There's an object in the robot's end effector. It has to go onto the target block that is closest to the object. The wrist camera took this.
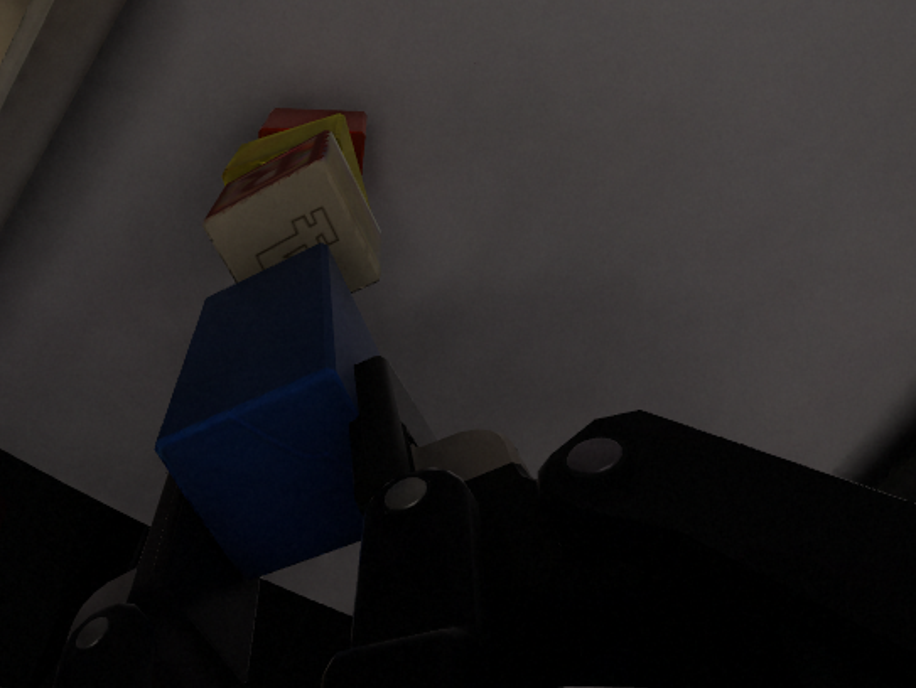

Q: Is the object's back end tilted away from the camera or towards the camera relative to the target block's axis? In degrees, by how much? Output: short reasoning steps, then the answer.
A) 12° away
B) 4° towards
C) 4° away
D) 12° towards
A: If it were straight, the object would be seen about 28° from end-on
It's seen about 24° from end-on
Its back end leans 28 - 24 = 4° towards the camera, so its leading end points away from the camera
Final answer: B

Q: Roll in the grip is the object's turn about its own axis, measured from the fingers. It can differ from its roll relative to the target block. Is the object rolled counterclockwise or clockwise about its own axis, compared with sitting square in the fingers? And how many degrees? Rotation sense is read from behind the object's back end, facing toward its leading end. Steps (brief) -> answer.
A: Across its leading end, its midline runs from [232, 354] to [354, 299]
Square in the fingers, that would run from [234, 357] to [353, 296]
So it's rolled about 3° clockwise
Final answer: Clockwise, 3°

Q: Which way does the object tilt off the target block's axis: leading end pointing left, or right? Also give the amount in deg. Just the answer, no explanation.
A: Left, 4°

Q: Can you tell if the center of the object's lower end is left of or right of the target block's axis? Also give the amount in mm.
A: Right, 4.2 mm

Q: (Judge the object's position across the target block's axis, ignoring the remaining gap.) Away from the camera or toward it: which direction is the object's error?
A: Away from the camera.

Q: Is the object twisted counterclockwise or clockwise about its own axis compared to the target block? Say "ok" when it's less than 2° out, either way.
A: ok

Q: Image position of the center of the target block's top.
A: [291, 252]

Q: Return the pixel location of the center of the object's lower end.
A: [292, 327]

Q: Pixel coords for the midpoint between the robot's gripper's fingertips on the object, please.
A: [304, 450]

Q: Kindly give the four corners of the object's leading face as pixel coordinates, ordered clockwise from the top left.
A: [200, 299], [325, 239], [382, 355], [263, 405]

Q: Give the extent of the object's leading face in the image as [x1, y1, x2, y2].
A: [200, 239, 382, 405]

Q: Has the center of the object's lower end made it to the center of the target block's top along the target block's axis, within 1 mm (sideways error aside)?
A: No

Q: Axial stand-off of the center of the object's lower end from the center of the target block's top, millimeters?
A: 7.1 mm

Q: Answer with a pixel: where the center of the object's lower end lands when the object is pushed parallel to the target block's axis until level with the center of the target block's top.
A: [295, 313]

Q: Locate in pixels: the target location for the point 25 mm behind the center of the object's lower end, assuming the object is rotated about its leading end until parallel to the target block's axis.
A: [278, 387]
